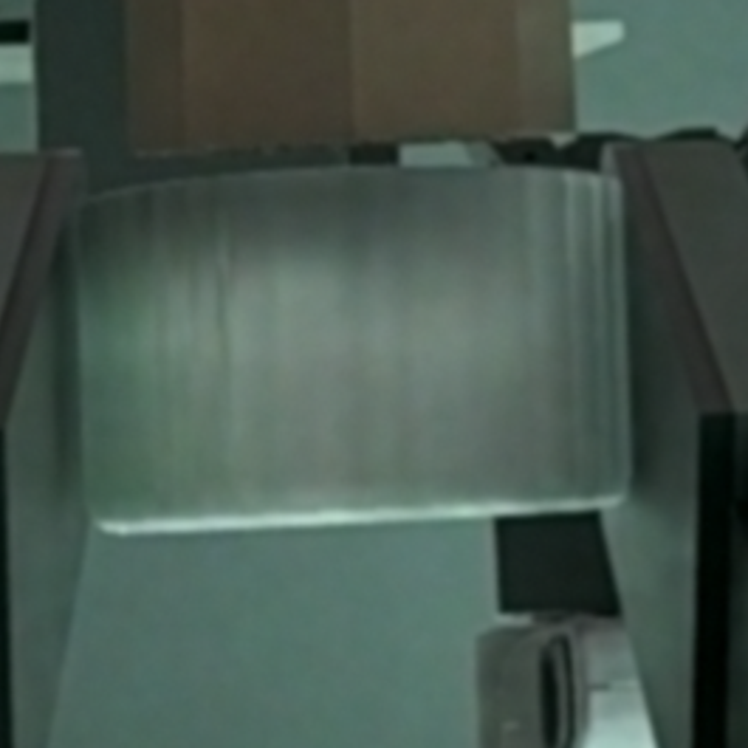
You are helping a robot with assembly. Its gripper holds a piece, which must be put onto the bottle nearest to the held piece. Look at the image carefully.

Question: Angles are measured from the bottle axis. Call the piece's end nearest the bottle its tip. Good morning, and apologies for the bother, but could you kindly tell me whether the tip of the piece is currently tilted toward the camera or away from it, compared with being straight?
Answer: Away
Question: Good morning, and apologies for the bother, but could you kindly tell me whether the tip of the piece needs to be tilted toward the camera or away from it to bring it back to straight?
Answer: Toward
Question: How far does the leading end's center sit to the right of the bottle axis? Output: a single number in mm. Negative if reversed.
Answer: 0
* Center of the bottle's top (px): (355, 145)
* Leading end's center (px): (353, 196)
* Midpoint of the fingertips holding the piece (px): (347, 363)
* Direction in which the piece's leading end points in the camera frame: [-0.05, -0.96, 0.26]
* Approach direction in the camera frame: [-0.04, -0.99, 0.16]
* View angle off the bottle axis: 89 degrees
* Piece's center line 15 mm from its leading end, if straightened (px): (362, 489)
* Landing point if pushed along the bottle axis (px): (351, 145)
